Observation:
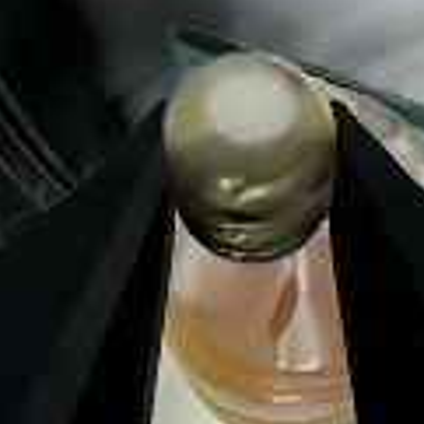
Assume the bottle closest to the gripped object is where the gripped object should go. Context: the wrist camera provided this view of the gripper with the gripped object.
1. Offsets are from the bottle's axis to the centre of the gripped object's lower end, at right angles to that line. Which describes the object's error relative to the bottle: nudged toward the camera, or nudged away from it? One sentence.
It's nudged toward the camera.

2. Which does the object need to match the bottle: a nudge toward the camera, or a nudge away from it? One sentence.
It needs a nudge away from the camera.

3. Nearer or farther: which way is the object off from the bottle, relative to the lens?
Nearer

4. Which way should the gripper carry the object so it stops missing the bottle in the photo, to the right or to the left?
It should carry it to the right.
